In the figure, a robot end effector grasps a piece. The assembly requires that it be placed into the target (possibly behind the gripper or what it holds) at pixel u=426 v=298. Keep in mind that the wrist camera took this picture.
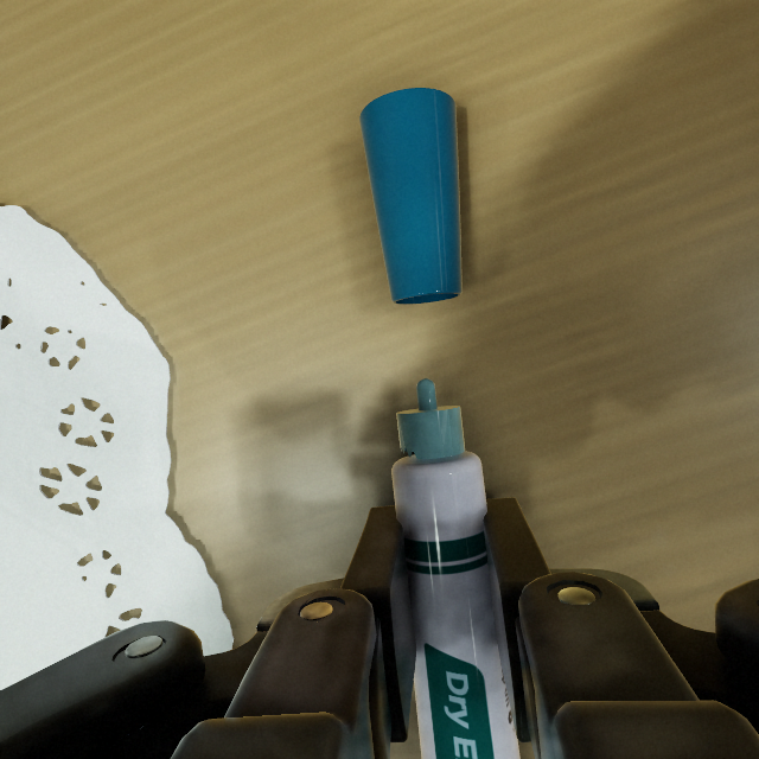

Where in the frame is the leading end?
(424, 378)
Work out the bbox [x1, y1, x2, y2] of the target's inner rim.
[395, 293, 458, 304]
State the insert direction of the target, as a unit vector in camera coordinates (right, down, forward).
[-0.11, -0.99, -0.02]
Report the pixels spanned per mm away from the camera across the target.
0.7
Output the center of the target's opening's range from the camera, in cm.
9.9 cm
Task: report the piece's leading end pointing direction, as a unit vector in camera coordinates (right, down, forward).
[-0.12, -0.99, 0.00]
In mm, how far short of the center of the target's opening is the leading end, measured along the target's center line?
14.5 mm
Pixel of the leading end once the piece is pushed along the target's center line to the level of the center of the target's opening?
(416, 298)
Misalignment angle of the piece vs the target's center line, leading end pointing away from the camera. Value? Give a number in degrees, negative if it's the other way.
1
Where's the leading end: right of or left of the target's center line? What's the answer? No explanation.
Left
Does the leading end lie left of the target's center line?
Yes
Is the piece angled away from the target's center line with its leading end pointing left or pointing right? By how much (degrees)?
Left, 1 degree
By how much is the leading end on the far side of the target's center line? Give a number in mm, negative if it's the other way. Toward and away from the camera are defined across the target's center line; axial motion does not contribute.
-2.1
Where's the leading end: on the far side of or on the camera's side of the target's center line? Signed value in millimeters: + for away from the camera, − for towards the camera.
-2.1
